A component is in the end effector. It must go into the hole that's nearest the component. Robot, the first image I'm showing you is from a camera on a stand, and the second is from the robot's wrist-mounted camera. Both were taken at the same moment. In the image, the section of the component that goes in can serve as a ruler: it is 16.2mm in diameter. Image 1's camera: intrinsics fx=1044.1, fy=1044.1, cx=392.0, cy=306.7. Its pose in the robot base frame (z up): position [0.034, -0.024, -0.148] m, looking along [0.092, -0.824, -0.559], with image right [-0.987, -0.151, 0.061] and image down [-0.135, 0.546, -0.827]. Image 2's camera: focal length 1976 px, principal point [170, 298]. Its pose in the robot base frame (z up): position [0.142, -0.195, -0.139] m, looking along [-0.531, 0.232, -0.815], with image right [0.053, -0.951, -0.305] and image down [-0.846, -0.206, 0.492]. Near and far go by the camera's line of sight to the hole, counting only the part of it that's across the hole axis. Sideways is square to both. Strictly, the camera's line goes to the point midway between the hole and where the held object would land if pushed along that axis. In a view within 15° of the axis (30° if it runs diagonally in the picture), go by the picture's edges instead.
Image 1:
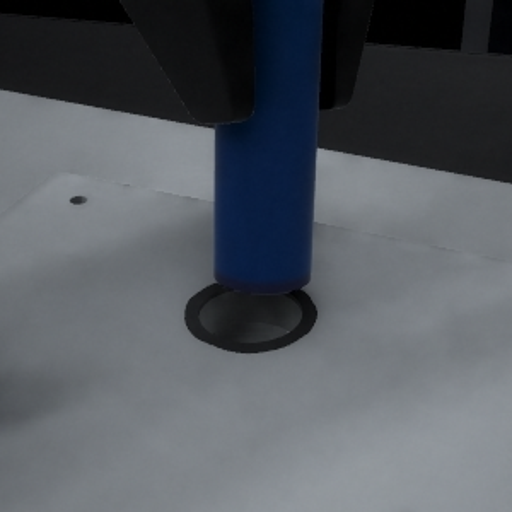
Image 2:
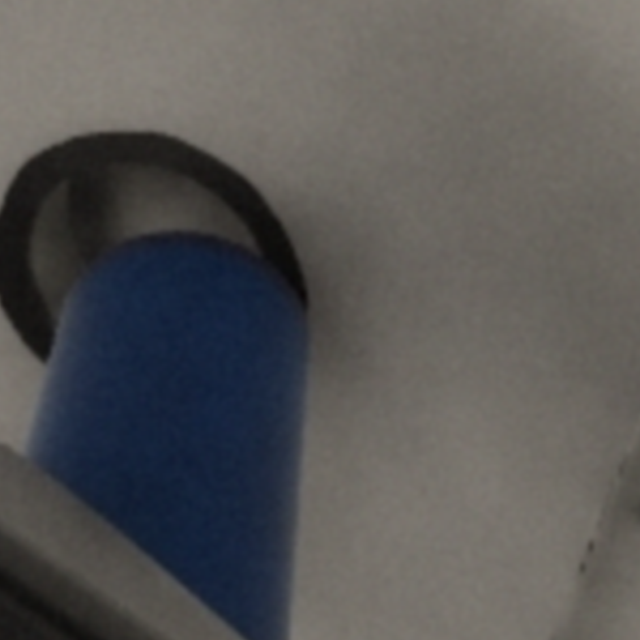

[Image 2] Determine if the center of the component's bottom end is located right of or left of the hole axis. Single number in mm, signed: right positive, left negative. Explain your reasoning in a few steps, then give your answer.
Leading end at [185, 336], hole at [146, 279]
Gap along the axis ≈ 4.2 mm
Pushed straight in, it lands at [204, 304]
Its miss has a component of 63.1 px right
Scale that way ≈ 15.07 px/mm
Offset = 63.1 / 15.07 = 4.2 mm
=> 4.2

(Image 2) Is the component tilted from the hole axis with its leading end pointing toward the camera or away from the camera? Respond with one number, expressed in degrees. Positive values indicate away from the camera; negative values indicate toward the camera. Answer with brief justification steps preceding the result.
Leading end at [185, 336]
20 mm back along its center line: [151, 525]
If it were straight, that would be at [79, 517]
The difference has a component of 26.2 px toward the camera
At about 13.4 px/mm, that's 26.2 / 13.4 = 2.0 mm
Its tail end leans asin(2.0 / 20) = 6° that way, so its leading end points away from the camera
=> 6

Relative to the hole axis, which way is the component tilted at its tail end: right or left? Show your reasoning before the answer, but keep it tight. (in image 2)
Leading end at [185, 336]
20 mm back along its center line: [151, 525]
If it were straight, that would be at [79, 517]
The difference has a component of 65.1 px right
At about 17.84 px/mm, that's 65.1 / 17.84 = 3.6 mm
Its tail end leans asin(3.6 / 20) = 10° that way, so its leading end points left
=> right
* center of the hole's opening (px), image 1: [250, 312]
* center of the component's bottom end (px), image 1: [262, 278]
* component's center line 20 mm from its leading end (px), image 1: [266, 161]
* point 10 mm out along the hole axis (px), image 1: [249, 261]
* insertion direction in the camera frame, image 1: [-0.06, 0.83, 0.56]
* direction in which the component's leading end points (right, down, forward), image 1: [-0.07, 0.92, 0.38]
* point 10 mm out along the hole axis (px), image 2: [95, 357]
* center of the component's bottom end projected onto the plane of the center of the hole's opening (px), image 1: [262, 299]

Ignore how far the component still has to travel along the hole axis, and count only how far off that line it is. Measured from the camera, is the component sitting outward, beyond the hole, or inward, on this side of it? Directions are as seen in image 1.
Outward
